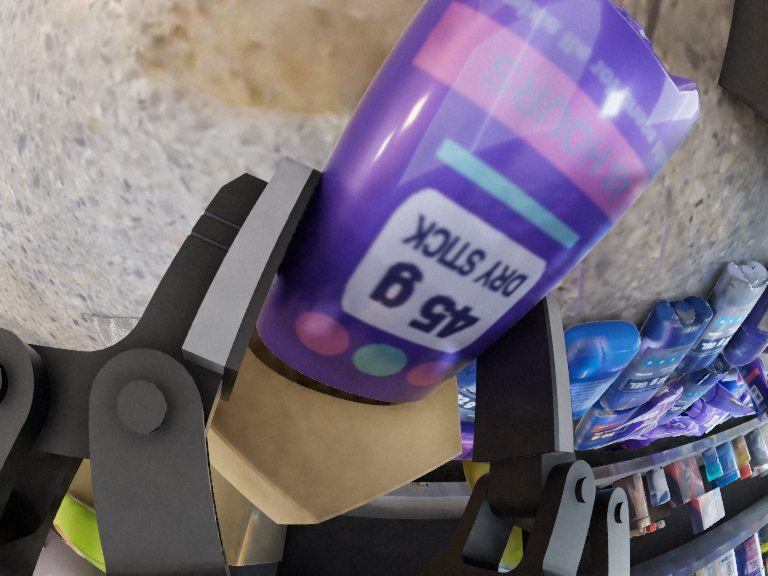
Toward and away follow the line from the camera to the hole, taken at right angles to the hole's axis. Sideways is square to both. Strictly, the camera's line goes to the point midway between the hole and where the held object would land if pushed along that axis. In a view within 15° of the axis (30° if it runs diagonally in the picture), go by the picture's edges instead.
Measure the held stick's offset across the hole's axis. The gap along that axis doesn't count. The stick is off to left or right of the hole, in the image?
Right

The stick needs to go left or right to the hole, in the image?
Left

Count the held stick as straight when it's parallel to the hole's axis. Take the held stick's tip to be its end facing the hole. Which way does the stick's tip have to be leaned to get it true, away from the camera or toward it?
Away
